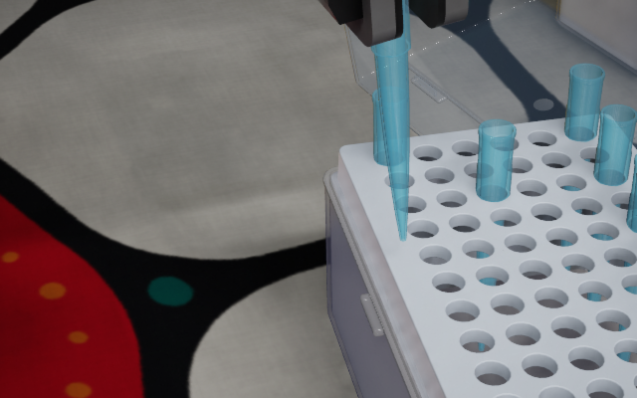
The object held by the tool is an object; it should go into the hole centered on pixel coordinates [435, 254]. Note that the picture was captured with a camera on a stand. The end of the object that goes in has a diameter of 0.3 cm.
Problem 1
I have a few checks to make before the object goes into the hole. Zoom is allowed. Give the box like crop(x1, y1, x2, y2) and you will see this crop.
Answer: crop(300, 140, 500, 340)
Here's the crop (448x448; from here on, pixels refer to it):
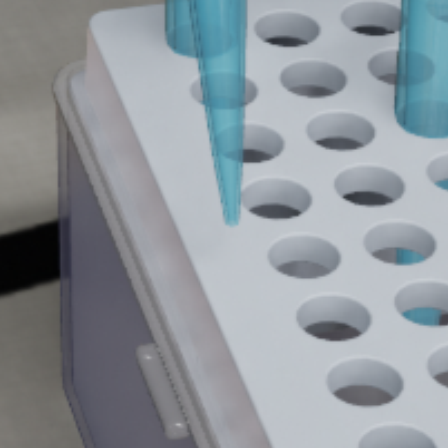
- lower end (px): (232, 222)
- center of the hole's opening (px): (304, 255)
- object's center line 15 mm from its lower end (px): (224, 106)
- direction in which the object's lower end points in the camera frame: [0.09, 0.79, 0.61]
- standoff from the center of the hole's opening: 7.3 mm
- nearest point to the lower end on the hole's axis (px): (307, 200)
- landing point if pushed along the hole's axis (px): (229, 277)

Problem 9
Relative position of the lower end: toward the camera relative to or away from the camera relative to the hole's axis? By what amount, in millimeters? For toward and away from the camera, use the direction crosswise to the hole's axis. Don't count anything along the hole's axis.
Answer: 4.5 mm toward

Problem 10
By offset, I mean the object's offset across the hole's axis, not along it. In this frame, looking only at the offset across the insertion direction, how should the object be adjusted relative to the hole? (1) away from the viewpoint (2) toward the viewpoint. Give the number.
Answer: 1

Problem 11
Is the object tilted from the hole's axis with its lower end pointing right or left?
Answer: right

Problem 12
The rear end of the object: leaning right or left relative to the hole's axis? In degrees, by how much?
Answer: 5° left

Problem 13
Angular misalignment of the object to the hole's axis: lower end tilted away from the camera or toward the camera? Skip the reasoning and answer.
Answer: away
